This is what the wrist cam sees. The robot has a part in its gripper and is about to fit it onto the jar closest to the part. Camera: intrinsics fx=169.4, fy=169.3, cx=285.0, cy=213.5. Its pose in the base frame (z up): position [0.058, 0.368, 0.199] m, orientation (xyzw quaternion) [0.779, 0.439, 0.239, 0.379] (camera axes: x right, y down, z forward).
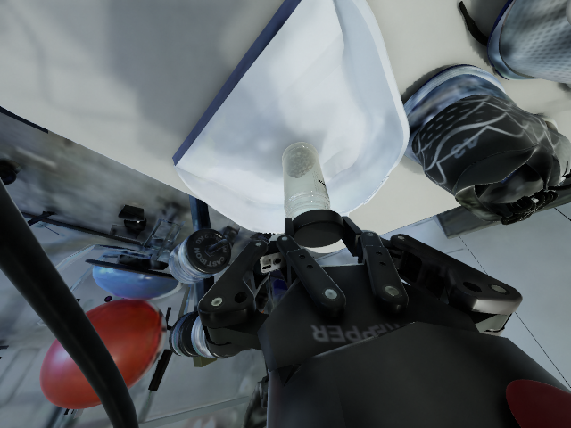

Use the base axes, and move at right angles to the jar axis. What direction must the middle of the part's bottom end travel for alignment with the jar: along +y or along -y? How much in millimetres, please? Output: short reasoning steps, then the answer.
Move right ≈ -6.2 mm, along [0.30, 0.95, 0.00]
Move farther from the camera ≈ -2.3 mm, along [0.95, -0.30, 0.00]
y: -6.2 × 0.95 + -2.3 × -0.3 = -5.2 mm
So: 5.2 mm -y
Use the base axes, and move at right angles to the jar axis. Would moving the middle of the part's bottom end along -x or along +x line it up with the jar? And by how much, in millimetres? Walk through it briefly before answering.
Move right ≈ -6.2 mm, along [0.30, 0.95, 0.00]
Move farther from the camera ≈ -2.3 mm, along [0.95, -0.30, 0.00]
x: -6.2 × 0.3 + -2.3 × 0.95 = -4.0 mm
So: 4.0 mm -x
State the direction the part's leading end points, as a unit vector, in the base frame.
[0.00, 0.01, -1.00]
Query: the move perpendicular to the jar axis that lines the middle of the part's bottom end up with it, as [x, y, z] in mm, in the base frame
[-4.1, -5.2, 0.0]
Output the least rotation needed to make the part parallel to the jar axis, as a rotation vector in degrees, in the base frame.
[0, 0, 0]
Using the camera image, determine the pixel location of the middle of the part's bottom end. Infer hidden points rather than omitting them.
[316, 224]
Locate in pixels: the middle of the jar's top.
[308, 219]
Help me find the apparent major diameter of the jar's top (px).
44
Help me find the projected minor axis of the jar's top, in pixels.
25
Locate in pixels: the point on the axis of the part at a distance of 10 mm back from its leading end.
[317, 233]
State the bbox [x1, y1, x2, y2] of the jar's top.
[287, 206, 330, 231]
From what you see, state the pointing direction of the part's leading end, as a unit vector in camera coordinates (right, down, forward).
[-0.03, -0.80, 0.60]
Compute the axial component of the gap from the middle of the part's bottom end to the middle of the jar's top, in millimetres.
5.5
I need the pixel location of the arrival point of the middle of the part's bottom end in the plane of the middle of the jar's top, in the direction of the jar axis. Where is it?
[315, 220]
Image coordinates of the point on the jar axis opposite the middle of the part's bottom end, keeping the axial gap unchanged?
[309, 224]
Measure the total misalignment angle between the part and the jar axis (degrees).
1
